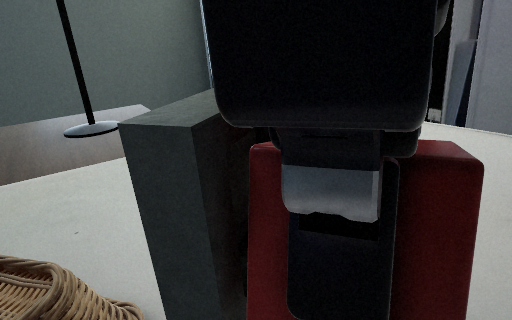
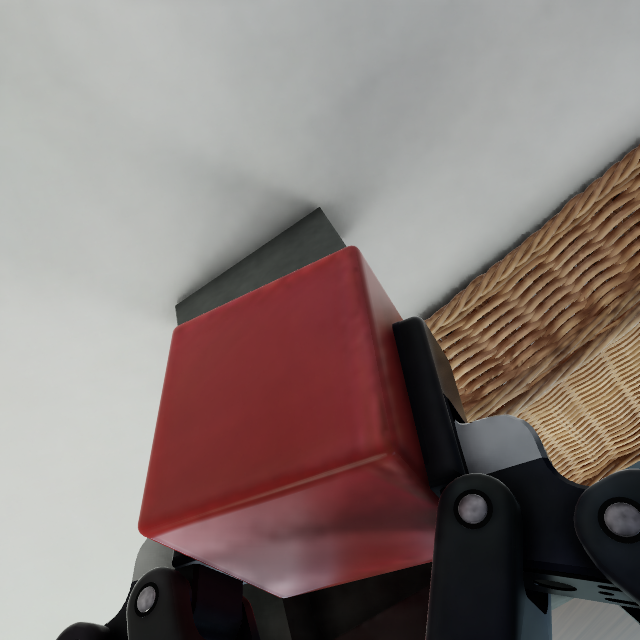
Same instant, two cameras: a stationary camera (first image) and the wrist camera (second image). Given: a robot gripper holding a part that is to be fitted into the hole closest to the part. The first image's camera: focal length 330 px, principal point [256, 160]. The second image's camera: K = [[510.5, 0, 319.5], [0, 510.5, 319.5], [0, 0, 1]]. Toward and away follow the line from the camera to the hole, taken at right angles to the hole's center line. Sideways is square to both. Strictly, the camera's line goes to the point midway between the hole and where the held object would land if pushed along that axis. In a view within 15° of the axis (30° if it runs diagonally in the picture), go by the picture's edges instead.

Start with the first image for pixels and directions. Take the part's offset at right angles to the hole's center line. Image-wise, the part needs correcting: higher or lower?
Higher

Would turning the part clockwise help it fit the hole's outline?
No.

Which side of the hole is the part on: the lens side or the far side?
the lens side

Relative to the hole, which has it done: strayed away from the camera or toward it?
toward
